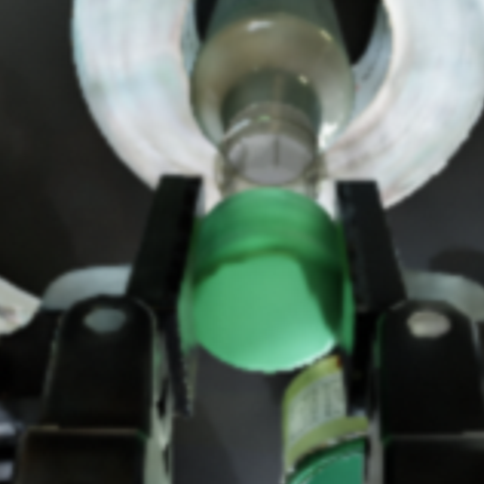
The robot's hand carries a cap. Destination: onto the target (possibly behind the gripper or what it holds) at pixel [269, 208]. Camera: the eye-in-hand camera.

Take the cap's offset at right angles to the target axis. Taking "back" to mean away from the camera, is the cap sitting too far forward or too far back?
too far forward
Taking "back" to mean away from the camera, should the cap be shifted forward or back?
back
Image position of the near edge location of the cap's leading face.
(269, 186)
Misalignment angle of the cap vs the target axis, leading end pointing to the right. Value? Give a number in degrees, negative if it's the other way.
-1
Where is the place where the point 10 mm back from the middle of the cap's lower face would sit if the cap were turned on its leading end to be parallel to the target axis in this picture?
(267, 282)
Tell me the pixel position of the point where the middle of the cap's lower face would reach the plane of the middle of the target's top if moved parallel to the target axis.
(269, 183)
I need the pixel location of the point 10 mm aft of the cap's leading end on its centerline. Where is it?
(268, 283)
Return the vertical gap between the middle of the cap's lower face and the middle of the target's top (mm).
24.5
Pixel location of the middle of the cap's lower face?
(268, 249)
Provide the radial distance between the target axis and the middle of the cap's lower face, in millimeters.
5.8
